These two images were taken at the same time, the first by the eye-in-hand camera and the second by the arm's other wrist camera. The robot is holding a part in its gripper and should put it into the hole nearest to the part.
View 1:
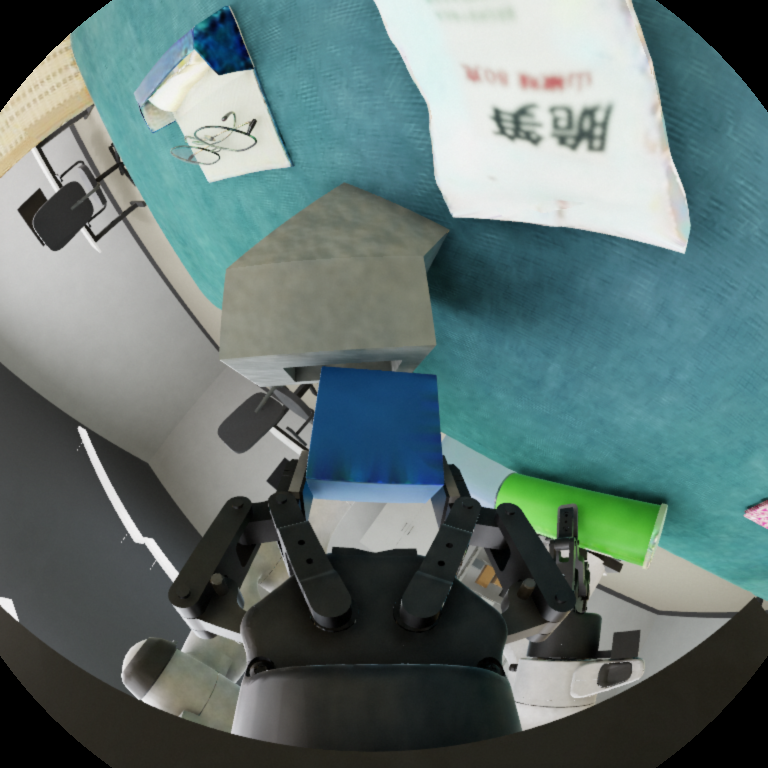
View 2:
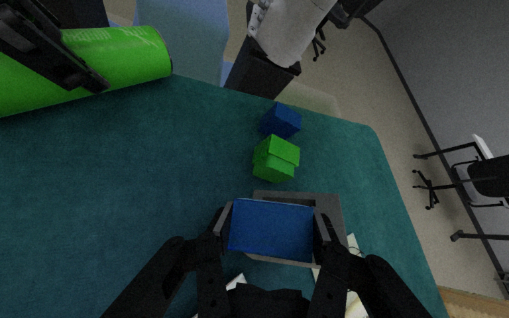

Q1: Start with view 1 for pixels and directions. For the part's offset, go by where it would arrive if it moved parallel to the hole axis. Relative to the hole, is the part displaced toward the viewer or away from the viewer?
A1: Toward the viewer

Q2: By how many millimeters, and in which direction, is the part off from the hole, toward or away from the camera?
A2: 10 mm toward the camera

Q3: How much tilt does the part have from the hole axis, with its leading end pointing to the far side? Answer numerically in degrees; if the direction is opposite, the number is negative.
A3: 24
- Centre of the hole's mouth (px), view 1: [343, 371]
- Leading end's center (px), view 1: [376, 389]
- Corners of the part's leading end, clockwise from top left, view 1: [321, 365], [437, 374], [422, 408], [324, 402]
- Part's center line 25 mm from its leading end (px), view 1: [375, 427]
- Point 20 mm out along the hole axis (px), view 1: [345, 403]
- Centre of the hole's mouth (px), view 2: [287, 214]
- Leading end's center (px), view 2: [269, 218]
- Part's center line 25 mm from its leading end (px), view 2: [269, 221]
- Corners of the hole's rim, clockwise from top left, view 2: [262, 196], [315, 199], [318, 236], [257, 230]
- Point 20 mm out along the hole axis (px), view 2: [286, 208]
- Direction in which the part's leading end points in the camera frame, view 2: [0.10, 0.24, 0.97]
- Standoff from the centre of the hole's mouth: 14 mm
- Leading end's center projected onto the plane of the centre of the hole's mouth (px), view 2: [271, 222]
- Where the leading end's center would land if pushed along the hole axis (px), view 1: [374, 366]
